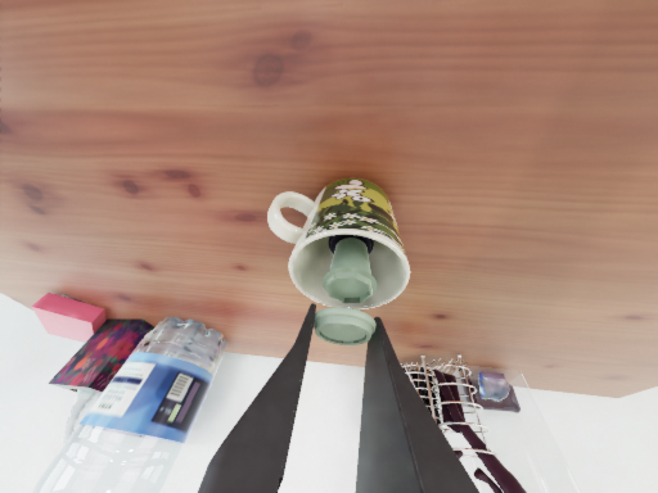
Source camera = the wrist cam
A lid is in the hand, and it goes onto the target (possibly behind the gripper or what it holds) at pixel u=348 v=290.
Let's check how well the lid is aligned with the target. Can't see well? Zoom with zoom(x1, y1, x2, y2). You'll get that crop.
zoom(310, 250, 440, 380)
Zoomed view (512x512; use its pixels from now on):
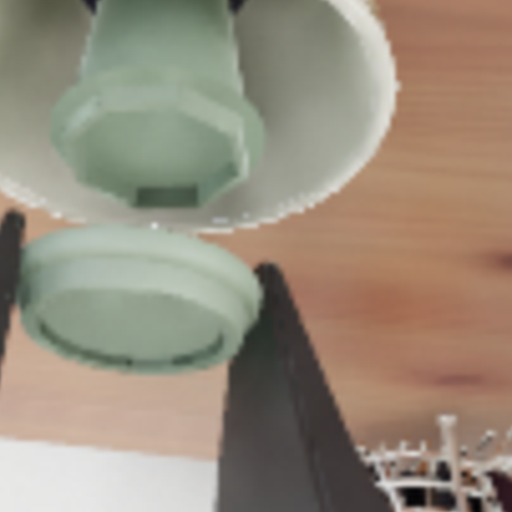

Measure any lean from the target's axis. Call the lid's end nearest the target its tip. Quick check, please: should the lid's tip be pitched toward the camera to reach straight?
No

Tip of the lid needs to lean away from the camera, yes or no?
Yes

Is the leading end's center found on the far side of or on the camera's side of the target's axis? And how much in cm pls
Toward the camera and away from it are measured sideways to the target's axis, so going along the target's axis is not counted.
0.07 cm to the far side
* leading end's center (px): (132, 284)
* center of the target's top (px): (153, 160)
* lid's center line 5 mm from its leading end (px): (130, 319)
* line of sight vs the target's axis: 54°
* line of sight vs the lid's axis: 66°
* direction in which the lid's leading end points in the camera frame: [0.11, -0.73, 0.68]
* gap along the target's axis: 2.15 cm
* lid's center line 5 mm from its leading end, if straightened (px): (130, 318)
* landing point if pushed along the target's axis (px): (141, 161)
